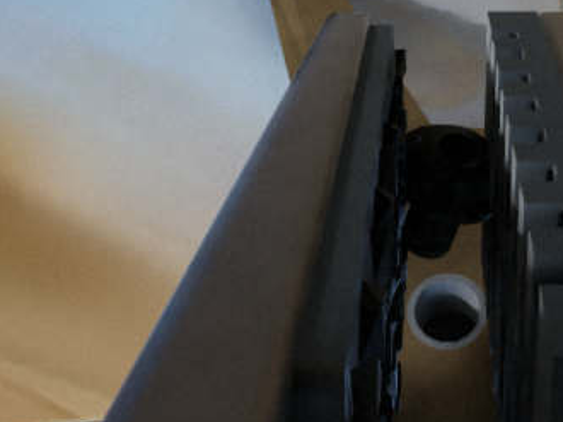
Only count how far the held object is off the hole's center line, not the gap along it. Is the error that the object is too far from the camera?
No
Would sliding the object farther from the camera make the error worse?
No
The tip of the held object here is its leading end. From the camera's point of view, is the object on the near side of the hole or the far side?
The near side.
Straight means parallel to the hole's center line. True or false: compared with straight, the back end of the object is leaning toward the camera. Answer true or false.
false
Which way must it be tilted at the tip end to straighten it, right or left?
right
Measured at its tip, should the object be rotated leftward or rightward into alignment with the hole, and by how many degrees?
Rightward, 18°
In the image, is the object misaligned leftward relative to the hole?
Yes
